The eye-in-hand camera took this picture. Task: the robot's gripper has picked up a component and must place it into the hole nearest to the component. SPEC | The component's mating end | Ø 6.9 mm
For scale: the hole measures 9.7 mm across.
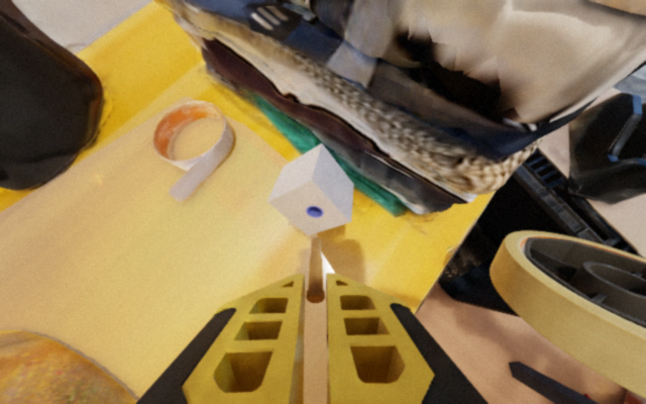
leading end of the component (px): x=315, y=240
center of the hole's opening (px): x=314, y=211
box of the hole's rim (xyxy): [307, 206, 322, 216]
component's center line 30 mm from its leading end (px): x=315, y=288
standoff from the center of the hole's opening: 20.8 mm
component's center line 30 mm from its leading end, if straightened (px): x=304, y=293
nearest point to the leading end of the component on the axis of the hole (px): x=308, y=238
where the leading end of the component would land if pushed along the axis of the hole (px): x=321, y=212
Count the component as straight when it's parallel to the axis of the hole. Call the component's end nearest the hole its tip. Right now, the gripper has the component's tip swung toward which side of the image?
Left
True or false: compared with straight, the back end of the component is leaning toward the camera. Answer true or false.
true
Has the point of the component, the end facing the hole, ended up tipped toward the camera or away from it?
Away from it
